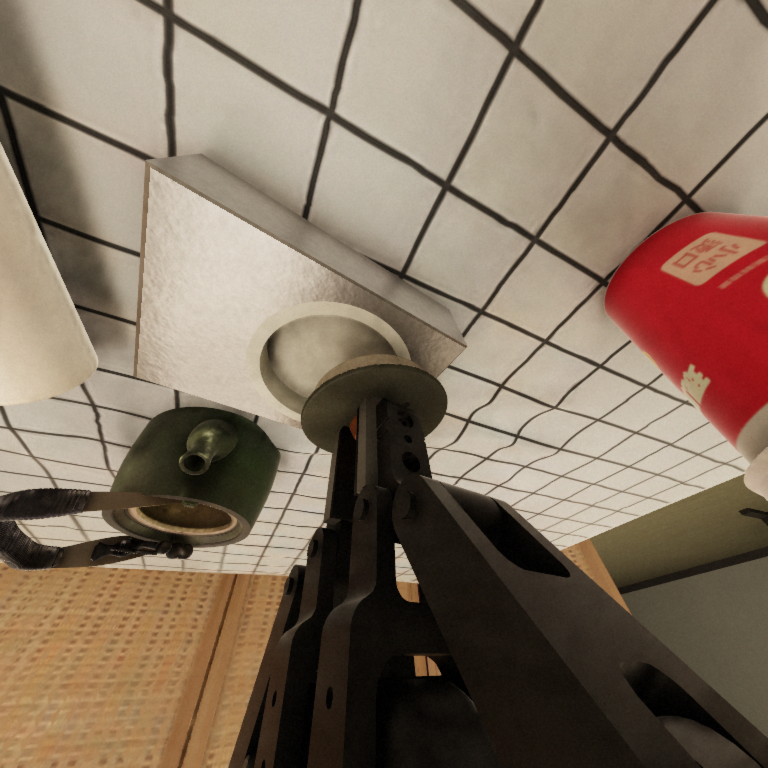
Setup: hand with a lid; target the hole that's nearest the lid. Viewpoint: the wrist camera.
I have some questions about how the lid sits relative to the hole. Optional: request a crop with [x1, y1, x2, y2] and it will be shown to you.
[160, 190, 570, 600]
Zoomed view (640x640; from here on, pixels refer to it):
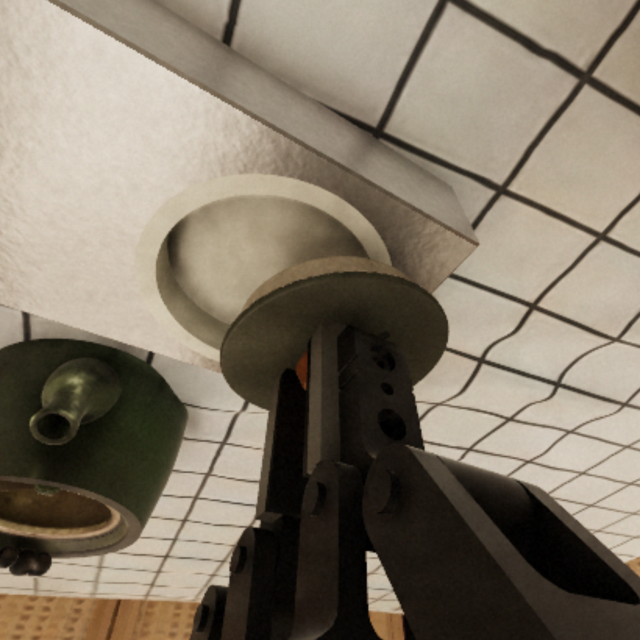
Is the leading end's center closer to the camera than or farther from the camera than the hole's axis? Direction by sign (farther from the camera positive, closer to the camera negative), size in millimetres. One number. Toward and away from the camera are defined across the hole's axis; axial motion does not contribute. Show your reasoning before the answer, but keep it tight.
Leading end at (331, 323), hole at (268, 291)
Gap along the axis ≈ 8.5 mm
Pushed straight in, it lands at (331, 303)
Its miss has a component of 8.8 px farther from the camera
Scale that way ≈ 2.54 px/mm
Offset = 8.8 / 2.54 = 3.5 mm
So: +3.5
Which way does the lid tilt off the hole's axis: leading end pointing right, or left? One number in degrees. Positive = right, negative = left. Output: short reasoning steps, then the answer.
Leading end at (331, 323)
10 mm back along its center line: (337, 351)
If it were straight, that would be at (332, 349)
The difference has a component of 4.6 px right
At about 3.71 px/mm, that's 4.6 / 3.71 = 1.2 mm
Its rear end leans asin(1.2 / 10) = 7° that way, so its leading end points left
So: -7
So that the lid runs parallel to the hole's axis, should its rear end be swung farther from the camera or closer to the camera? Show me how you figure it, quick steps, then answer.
If it were straight, the lid would be seen about 45° from end-on
It's seen about 50° from end-on
Its rear end leans 50 - 45 = 5° farther from the camera, so its leading end points closer to the camera
So: closer
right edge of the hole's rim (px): (374, 296)
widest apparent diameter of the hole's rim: 221 px
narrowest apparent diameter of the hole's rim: 165 px
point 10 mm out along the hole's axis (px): (265, 315)
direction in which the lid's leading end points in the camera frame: [-0.17, -0.72, 0.67]
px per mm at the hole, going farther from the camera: 2.6
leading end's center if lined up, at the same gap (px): (266, 311)
